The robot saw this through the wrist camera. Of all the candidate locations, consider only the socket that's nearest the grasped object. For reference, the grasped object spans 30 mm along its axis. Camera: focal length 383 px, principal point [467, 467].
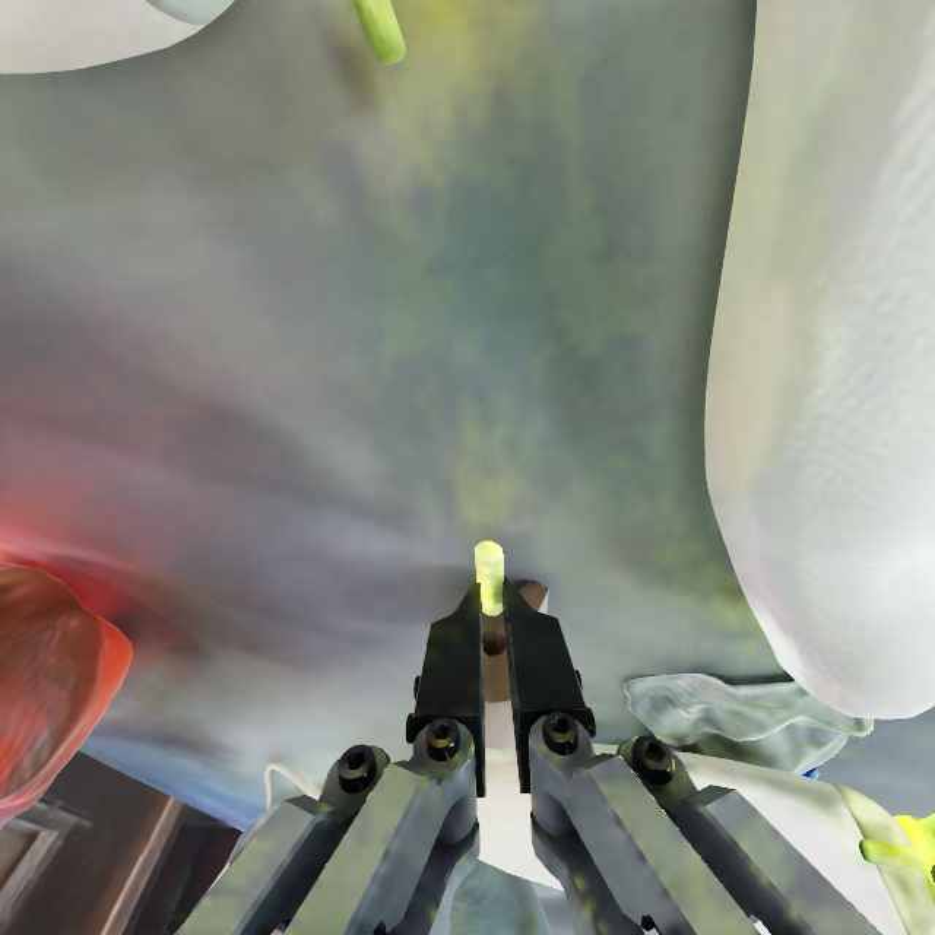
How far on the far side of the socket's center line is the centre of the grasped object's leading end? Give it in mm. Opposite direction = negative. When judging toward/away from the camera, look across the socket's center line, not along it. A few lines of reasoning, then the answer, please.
Leading end at [492, 608], socket at [492, 642]
Gap along the axis ≈ 19.0 mm
Pushed straight in, it lands at [493, 638]
Its miss has a component of 4.1 px to the far side
Scale that way ≈ 2.55 px/mm
Offset = 4.1 / 2.55 = 1.6 mm
Answer: 1.6

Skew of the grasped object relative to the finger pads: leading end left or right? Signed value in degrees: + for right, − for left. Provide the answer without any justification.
0

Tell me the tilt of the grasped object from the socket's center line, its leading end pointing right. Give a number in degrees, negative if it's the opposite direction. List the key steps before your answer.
Leading end at [492, 608]
20 mm back along its center line: [490, 568]
If it were straight, that would be at [490, 569]
The difference has a component of 0.1 px left
At about 3.19 px/mm, that's 0.1 / 3.19 = 0.0 mm
Its back end leans asin(0.0 / 20) = 0° that way
Answer: 0

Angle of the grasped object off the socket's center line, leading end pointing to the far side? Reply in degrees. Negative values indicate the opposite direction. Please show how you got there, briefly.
Leading end at [492, 608]
20 mm back along its center line: [490, 568]
If it were straight, that would be at [490, 569]
The difference has a component of 0.6 px to the far side
At about 2.53 px/mm, that's 0.6 / 2.53 = 0.2 mm
Its back end leans asin(0.2 / 20) = 1° that way, so its leading end points to the near side
Answer: -1

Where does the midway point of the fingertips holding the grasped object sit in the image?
[491, 579]

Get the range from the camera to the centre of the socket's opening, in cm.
15.6 cm

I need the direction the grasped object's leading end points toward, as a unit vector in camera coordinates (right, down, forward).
[0.07, 0.82, 0.57]
